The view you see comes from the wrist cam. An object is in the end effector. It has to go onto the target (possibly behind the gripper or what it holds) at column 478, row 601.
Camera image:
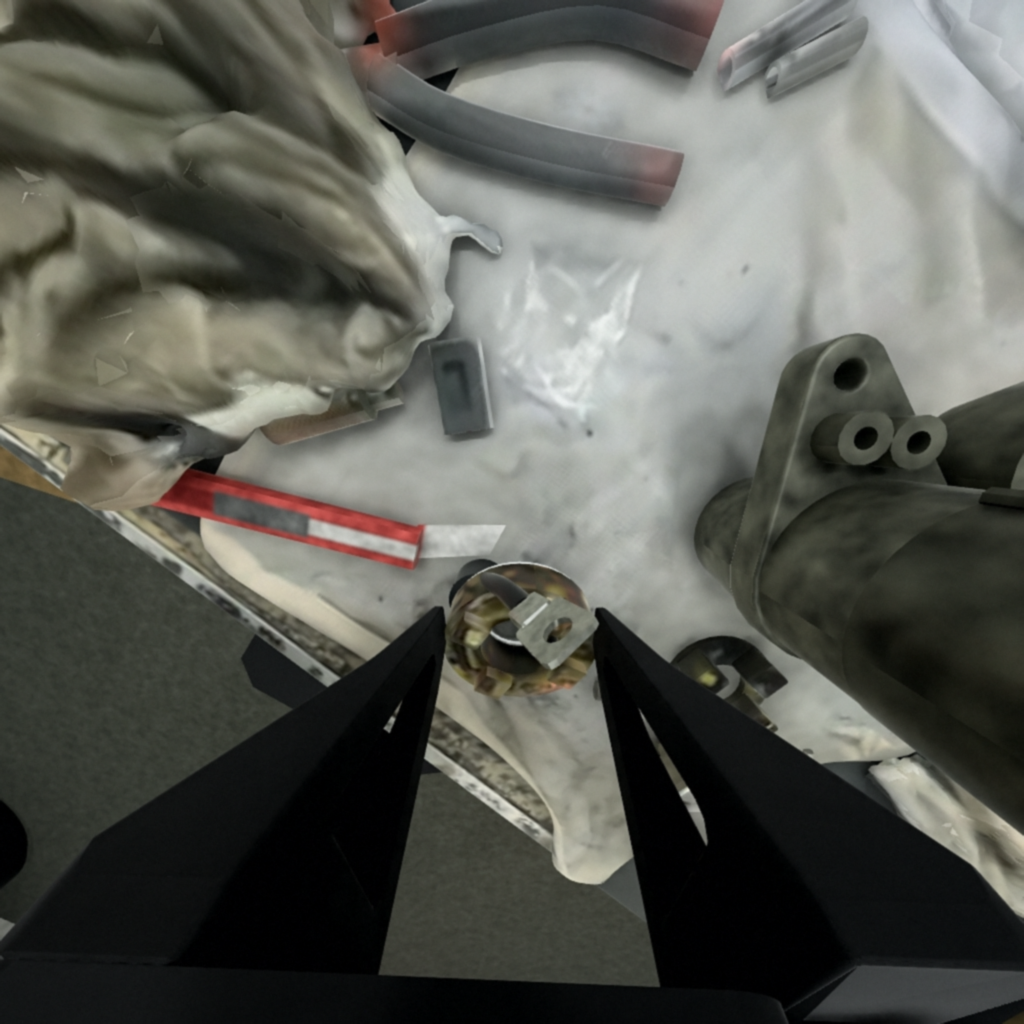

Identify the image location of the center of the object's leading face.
[519, 616]
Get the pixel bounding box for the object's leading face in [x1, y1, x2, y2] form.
[453, 561, 586, 661]
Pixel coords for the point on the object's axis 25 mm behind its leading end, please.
[520, 674]
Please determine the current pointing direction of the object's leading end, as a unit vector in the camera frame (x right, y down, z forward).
[0.01, -0.45, 0.89]
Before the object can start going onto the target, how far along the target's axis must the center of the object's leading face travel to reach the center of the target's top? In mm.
15 mm
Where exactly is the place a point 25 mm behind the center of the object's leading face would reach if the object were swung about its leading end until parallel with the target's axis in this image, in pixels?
[520, 660]
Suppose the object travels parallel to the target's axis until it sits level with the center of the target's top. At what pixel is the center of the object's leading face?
[519, 596]
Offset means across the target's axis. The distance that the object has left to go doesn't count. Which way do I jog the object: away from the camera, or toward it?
away
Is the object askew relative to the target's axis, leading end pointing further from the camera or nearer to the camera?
Nearer
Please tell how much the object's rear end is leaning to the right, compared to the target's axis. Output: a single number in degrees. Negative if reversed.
1.6
